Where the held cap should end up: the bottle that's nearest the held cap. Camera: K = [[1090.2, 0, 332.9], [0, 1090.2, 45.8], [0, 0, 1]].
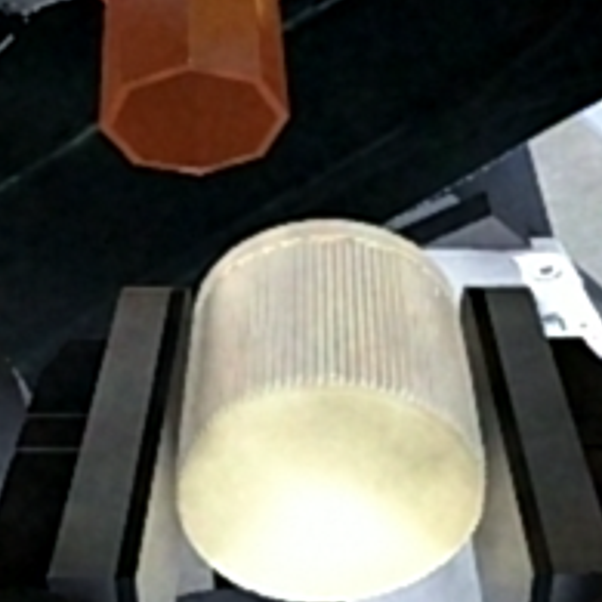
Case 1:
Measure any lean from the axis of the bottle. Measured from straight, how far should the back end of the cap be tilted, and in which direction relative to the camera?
24°, away from the camera
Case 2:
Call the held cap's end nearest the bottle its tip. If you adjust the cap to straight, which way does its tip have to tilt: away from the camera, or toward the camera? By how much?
Toward the camera, 24 degrees
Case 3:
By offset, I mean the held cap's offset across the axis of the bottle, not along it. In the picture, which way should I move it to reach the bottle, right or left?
left
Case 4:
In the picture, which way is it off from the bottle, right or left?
right
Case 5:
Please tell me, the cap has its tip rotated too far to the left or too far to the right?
Too far to the right.
